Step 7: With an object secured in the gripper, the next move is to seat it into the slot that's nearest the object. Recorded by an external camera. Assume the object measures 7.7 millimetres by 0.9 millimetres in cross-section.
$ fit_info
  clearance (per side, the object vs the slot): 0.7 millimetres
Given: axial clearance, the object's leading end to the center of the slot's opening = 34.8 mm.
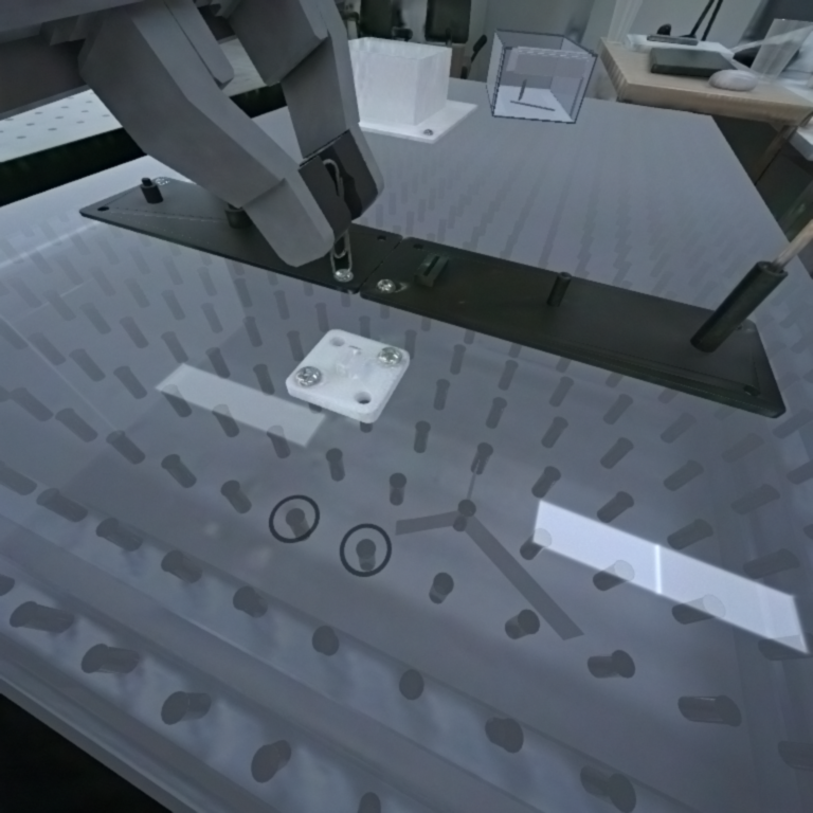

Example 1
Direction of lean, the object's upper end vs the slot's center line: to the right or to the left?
left
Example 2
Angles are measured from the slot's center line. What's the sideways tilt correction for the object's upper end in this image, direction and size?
Right, 2°
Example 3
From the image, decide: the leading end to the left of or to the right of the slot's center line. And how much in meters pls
right, 0.0006 m
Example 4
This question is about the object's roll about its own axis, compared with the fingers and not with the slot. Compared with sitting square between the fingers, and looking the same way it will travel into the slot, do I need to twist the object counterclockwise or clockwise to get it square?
counterclockwise
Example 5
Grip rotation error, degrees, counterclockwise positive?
-21°
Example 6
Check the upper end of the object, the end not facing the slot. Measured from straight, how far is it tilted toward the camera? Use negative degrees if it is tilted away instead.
5°
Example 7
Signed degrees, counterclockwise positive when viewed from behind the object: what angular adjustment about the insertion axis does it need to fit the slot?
+21
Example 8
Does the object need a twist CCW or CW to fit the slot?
It needs a 21° twist CCW.
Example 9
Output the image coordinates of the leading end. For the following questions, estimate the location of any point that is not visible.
(344, 278)
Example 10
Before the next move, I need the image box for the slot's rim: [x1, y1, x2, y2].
[341, 348, 357, 364]
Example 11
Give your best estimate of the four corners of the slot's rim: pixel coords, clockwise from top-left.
(352, 348), (357, 349), (346, 364), (341, 363)
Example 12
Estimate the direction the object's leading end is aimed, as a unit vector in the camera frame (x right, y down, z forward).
[-0.03, 0.56, 0.83]
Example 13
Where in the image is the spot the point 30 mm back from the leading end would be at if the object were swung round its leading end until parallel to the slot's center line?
(334, 175)
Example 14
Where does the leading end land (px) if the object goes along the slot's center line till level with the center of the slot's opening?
(351, 355)
